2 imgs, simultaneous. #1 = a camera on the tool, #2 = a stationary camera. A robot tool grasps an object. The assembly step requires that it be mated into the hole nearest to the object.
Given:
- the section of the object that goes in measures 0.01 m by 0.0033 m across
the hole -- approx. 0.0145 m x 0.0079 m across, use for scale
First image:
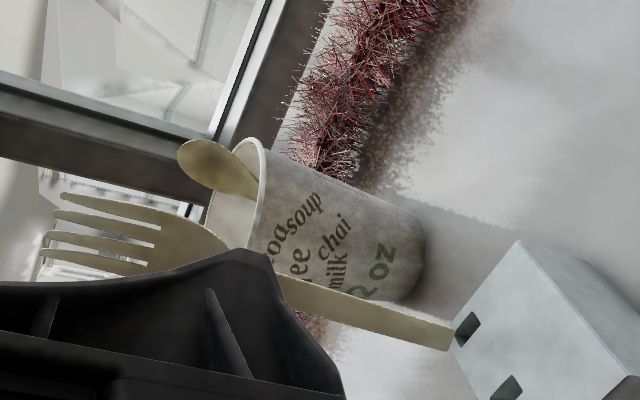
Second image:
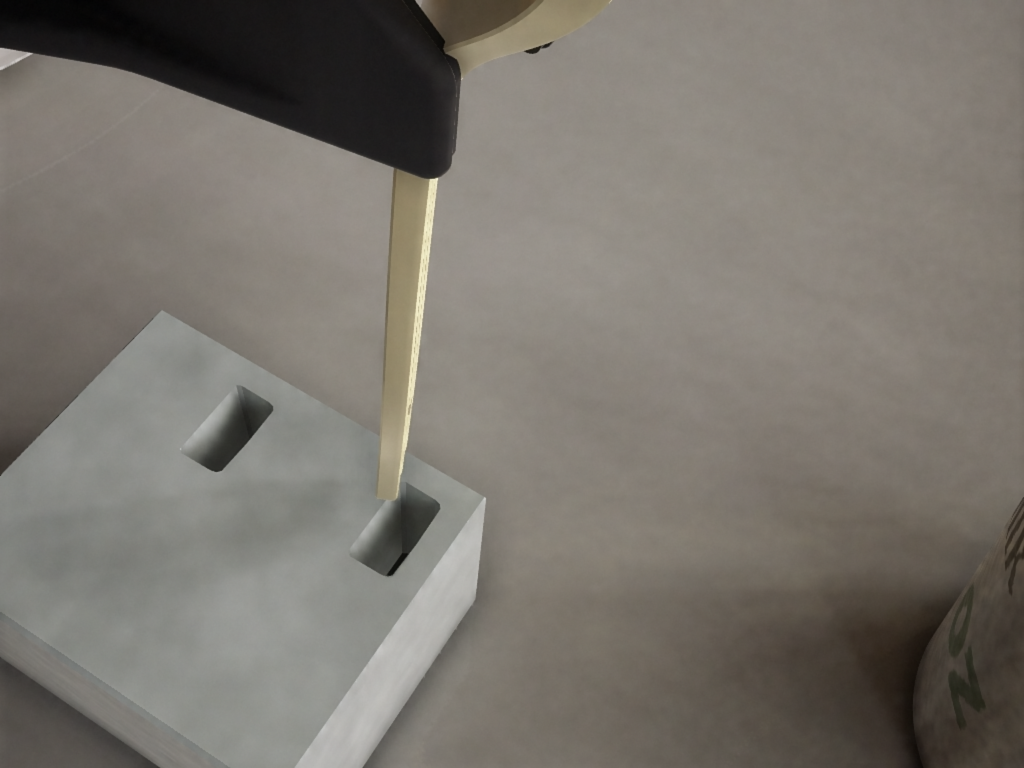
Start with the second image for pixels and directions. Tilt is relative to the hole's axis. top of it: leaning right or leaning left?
right

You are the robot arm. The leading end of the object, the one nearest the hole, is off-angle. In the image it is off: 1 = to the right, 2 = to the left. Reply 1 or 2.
2

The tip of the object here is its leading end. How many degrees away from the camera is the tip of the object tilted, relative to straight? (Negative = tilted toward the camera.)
5°

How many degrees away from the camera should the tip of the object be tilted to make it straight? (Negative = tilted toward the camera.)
-5°

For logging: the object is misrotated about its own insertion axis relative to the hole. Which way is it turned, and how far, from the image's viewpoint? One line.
counterclockwise 25 degrees

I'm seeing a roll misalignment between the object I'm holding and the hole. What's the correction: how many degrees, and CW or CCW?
25° CW

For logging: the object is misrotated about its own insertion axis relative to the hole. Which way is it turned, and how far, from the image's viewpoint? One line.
counterclockwise 25 degrees

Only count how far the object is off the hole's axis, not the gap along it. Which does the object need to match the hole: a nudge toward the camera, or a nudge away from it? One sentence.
It needs a nudge toward the camera.

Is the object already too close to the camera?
No

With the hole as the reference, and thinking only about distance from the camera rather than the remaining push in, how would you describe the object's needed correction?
Closer to the camera

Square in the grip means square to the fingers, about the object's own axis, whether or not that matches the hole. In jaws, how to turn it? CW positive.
+24°

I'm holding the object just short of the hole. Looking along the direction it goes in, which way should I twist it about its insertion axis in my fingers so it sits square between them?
Clockwise
